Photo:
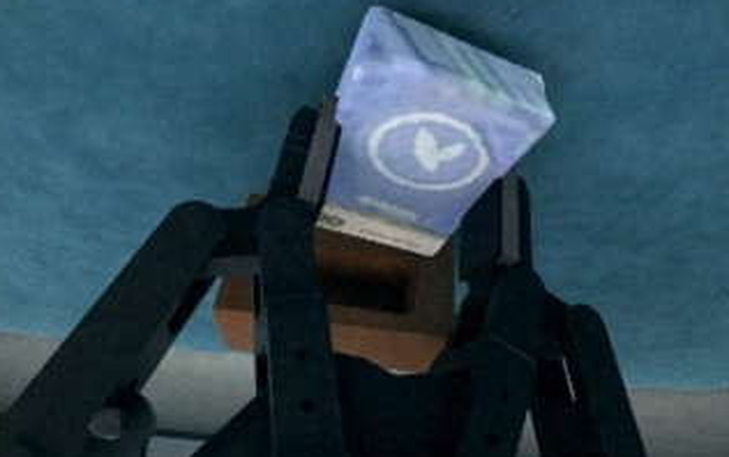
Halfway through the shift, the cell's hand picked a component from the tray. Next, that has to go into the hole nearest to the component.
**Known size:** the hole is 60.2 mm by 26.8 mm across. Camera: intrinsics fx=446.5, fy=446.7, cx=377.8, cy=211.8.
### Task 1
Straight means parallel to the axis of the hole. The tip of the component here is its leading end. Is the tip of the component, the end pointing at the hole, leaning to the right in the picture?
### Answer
No
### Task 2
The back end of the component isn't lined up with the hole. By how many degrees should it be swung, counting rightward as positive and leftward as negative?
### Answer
-12°
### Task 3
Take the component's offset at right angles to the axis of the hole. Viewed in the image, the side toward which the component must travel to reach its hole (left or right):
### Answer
Left
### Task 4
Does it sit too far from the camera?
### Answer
Yes.
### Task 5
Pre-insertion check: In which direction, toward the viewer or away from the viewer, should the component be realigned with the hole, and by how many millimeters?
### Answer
Toward the viewer, 8.2 mm
